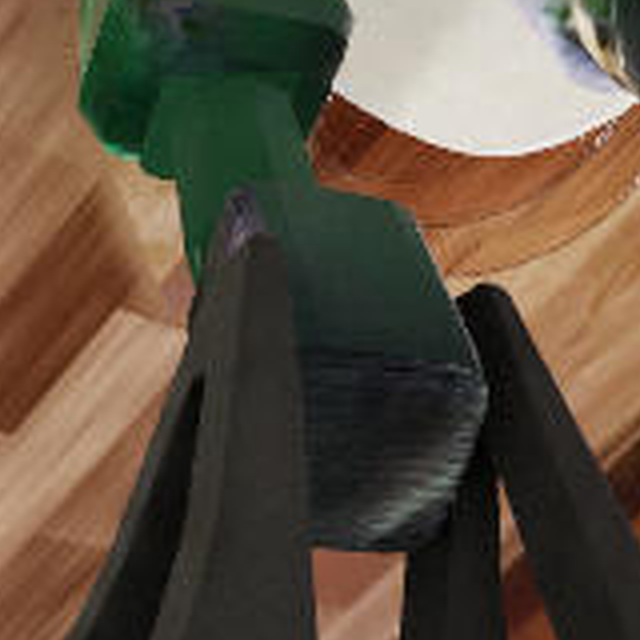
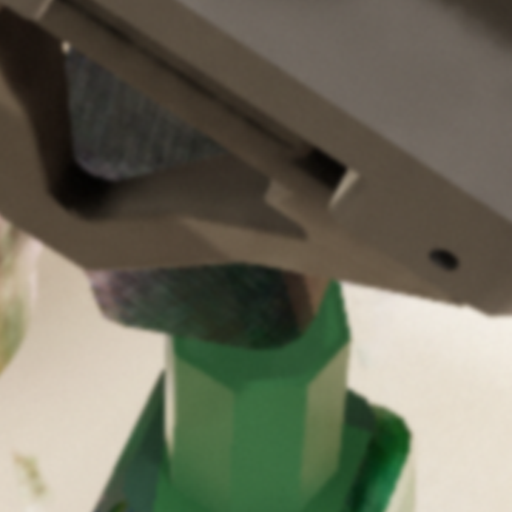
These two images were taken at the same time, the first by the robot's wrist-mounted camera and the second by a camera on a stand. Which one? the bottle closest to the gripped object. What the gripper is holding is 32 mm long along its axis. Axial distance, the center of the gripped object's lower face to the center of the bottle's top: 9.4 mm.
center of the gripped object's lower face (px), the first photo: (304, 277)
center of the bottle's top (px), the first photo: (260, 252)
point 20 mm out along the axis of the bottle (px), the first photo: (286, 366)
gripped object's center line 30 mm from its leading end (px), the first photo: (351, 439)
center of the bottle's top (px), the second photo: (258, 316)
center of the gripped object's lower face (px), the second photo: (229, 239)
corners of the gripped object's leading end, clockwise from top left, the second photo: (164, 129), (376, 161), (299, 358), (78, 318)
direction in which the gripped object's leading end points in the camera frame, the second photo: [0.16, 0.55, 0.82]
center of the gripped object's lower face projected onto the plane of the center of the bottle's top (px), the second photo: (227, 286)
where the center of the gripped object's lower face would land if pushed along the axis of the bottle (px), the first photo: (291, 228)
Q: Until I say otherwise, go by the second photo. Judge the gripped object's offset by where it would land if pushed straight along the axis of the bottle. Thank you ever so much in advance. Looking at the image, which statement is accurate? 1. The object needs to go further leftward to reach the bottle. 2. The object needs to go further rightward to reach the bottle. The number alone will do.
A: 2
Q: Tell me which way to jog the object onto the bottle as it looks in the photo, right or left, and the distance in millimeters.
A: Right, 4.0 millimeters
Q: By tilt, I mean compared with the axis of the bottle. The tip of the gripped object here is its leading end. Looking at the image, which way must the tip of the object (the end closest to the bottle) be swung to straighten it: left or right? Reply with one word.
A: left
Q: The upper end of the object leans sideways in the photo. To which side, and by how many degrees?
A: Left, 12.9°
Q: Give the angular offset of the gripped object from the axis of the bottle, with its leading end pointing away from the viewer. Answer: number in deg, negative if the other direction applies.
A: 2.2
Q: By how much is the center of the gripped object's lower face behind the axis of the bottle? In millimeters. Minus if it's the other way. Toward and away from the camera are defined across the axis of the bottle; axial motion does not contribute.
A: 4.6
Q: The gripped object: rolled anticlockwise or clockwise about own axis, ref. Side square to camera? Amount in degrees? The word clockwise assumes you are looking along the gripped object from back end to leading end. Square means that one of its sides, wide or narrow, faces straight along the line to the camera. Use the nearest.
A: clockwise, 34.4°
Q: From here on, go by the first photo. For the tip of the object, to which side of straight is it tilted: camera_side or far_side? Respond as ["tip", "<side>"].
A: ["tip", "far_side"]
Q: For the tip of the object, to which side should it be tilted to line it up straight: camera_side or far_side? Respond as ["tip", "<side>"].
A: ["tip", "camera_side"]
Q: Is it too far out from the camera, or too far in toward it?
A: Too far in toward the camera, 3.0 mm.
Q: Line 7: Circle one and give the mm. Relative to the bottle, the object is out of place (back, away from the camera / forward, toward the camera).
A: Forward, toward the camera, 3.0 mm
